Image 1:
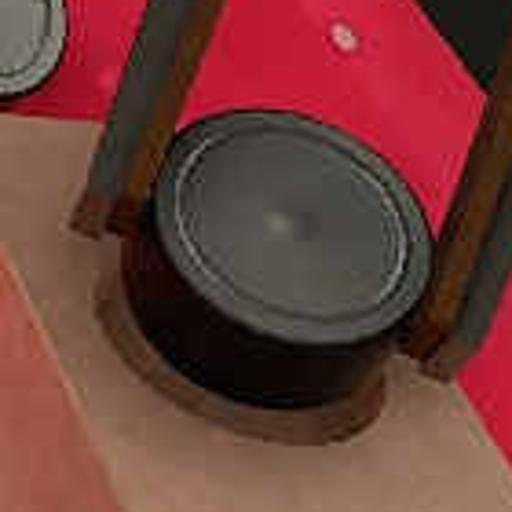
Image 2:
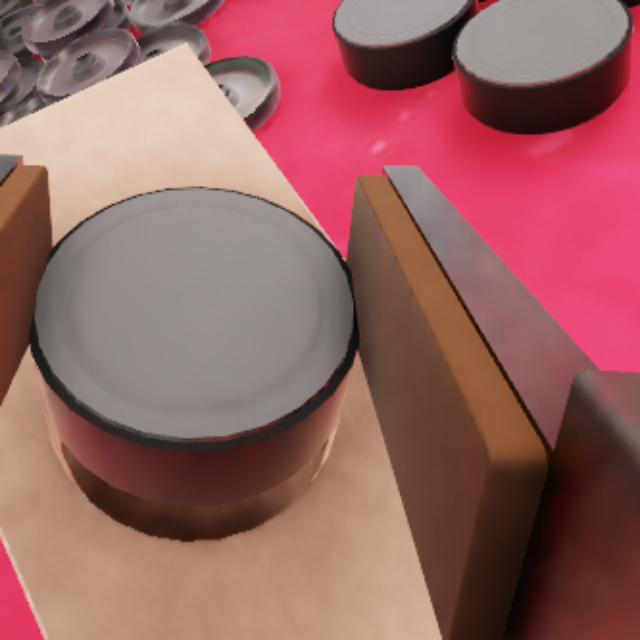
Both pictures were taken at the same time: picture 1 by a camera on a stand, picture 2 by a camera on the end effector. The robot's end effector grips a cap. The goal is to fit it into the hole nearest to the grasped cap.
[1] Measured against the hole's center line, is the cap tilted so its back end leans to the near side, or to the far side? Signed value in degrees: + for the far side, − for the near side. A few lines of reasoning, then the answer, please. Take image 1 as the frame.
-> If it were straight, the cap would be seen about 58° from end-on
It's seen about 41° from end-on
Its back end leans 58 - 41 = 17° to the near side, so its leading end points to the far side
=> -17
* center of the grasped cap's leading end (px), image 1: (257, 294)
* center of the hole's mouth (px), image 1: (240, 338)
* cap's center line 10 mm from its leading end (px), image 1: (282, 243)
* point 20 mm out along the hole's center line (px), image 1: (302, 206)
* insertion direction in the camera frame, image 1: [-0.32, 0.81, 0.50]
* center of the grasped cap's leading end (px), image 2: (194, 371)
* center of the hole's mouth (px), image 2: (191, 383)
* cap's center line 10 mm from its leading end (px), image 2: (193, 319)
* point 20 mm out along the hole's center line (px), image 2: (187, 328)
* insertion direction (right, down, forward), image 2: [0.03, 0.43, 0.90]
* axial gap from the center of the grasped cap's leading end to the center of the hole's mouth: 6.4 mm
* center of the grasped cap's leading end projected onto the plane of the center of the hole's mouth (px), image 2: (195, 386)
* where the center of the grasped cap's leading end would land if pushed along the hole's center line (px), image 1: (237, 335)
